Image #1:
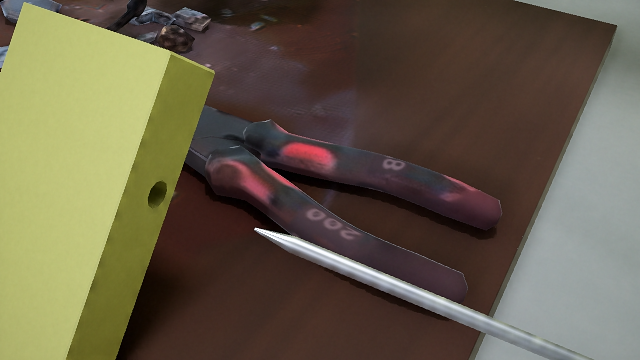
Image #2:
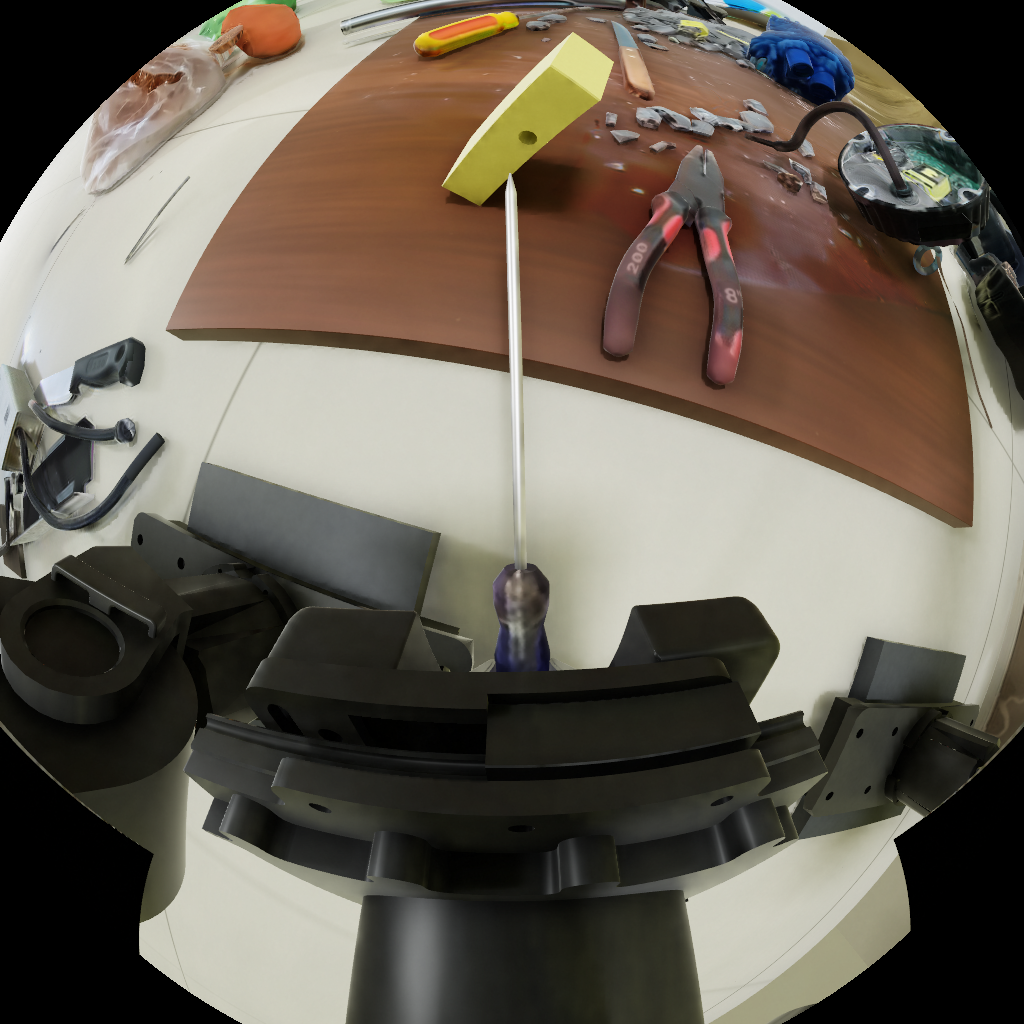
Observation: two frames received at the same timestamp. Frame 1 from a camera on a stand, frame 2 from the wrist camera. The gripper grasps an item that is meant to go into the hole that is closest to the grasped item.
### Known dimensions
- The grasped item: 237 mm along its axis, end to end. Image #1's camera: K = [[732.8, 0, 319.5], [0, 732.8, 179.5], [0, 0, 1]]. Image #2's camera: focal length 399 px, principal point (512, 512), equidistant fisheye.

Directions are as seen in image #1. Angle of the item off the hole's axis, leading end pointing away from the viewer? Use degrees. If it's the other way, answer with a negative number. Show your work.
If it were straight, the item would be seen about 66° from end-on
It's seen about 87° from end-on
Its back end leans 87 - 66 = 21° away from the viewer, so its leading end points toward the viewer
Answer: -21

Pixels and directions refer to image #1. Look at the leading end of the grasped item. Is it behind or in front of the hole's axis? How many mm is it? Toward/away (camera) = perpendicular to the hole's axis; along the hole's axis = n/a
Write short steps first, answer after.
Image #1: leading end at (254, 228), hole at (157, 194)
Image #2: leading end at (510, 173), hole at (527, 137)
Let g be the gap along the axis, d the offset away from image #1's camera, and s the offset downward in image #1
s ≈ -1.6 mm
In image #1 it looks 26.4 mm out along the axis: 0.85 g + 0.52 d = 26.4
In image #2 it looks 0.0 mm across the axis (right is positive): 0.91 d - 0.41 s = 0.0
Solving: g = 31.5 mm, d = -0.7 mm
Answer: 0.7 mm in front

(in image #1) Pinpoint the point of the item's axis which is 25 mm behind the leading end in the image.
(342, 265)

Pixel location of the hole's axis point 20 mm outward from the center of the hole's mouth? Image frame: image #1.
(217, 219)

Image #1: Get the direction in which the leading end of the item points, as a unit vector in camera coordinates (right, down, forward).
[-0.92, -0.38, -0.01]

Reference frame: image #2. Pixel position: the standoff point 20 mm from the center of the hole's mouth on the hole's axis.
(516, 161)

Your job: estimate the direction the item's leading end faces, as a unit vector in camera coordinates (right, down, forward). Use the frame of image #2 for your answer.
[-0.03, -0.98, -0.19]

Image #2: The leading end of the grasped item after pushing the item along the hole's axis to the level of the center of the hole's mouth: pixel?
(529, 135)

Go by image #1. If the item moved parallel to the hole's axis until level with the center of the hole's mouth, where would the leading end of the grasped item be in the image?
(158, 188)

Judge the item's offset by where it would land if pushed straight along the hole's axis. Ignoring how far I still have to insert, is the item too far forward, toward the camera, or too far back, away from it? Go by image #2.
It's too far forward.
